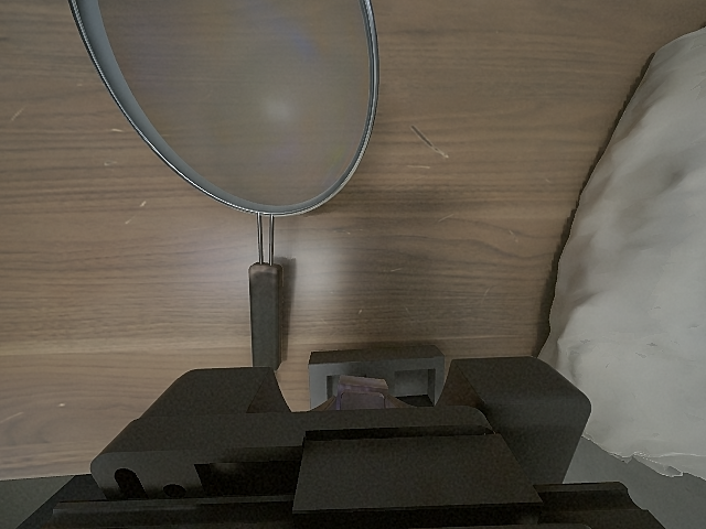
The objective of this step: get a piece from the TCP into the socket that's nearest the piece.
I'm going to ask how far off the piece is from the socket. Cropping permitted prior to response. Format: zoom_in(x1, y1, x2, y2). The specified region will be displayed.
zoom_in(320, 310, 460, 450)
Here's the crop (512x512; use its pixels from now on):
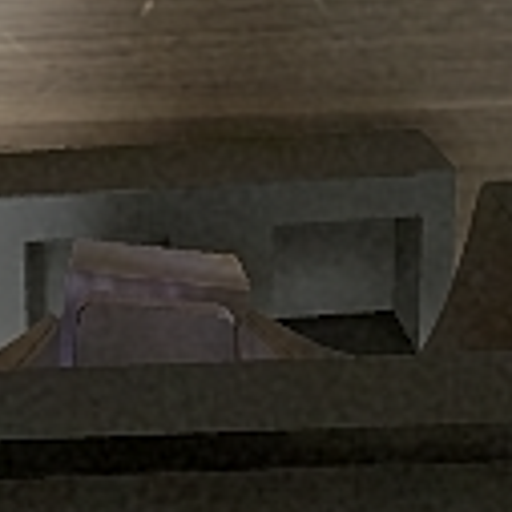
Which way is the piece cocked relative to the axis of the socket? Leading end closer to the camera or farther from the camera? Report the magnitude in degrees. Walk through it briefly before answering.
Leading end at (148, 337)
10 mm back along its center line: (149, 360)
If it were straight, that would be at (154, 379)
The difference has a component of 17.0 px closer to the camera
At about 5.12 px/mm, that's 17.0 / 5.12 = 3.3 mm
Its tail end leans asin(3.3 / 10) = 19° that way, so its leading end points farther from the camera
Final answer: farther, 19°
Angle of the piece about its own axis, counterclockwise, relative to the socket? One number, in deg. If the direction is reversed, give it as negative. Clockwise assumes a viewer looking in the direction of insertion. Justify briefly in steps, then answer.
Across its leading end, its midline runs from (65, 327) to (231, 346)
Matched to the socket, that would run from (65, 339) to (231, 334)
So it's rolled about 7° clockwise
Final answer: -7
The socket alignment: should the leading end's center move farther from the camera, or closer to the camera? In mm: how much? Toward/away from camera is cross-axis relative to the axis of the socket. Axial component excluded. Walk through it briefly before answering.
Leading end at (148, 337), socket at (103, 308)
Gap along the axis ≈ 19.6 mm
Pushed straight in, it lands at (139, 268)
Its miss has a component of 34.9 px closer to the camera
Scale that way ≈ 4.28 px/mm
Offset = 34.9 / 4.28 = 8.2 mm
Final answer: farther, 8.2 mm
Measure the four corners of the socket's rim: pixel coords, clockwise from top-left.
(22, 241), (179, 231), (181, 373), (28, 385)
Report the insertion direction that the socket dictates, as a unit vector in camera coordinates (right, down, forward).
[-0.07, -0.11, 0.99]
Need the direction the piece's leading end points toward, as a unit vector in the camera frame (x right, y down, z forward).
[0.01, 0.22, 0.98]
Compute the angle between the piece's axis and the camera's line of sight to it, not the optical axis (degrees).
20°
